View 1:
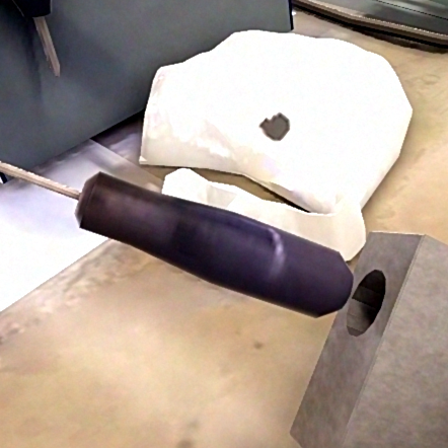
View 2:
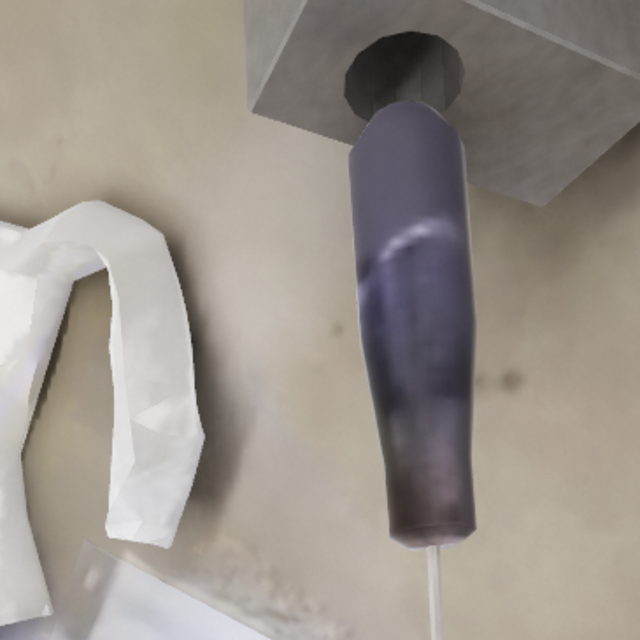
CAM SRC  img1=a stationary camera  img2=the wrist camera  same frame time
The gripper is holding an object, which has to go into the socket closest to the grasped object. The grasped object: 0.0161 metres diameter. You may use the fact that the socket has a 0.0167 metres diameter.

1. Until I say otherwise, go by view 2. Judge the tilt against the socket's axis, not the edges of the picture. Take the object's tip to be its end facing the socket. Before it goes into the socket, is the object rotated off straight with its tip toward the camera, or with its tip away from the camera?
It's rotated with its tip toward the camera.
